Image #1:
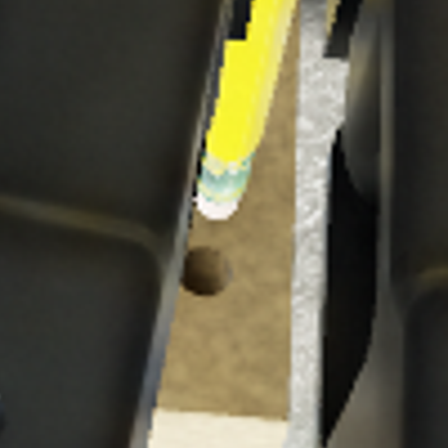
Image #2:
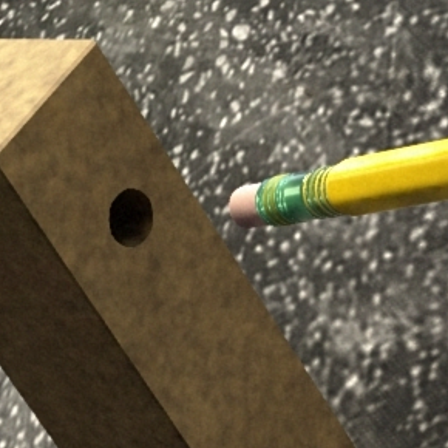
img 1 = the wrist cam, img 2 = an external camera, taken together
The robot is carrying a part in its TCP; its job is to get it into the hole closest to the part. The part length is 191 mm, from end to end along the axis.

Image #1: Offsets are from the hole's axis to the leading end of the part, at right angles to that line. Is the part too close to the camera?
Yes.
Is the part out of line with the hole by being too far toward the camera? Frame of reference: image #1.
Yes
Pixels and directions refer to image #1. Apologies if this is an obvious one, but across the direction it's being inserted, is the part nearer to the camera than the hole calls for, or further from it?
nearer
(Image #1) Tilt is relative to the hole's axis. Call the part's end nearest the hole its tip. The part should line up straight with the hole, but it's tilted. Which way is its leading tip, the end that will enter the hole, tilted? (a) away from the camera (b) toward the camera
a
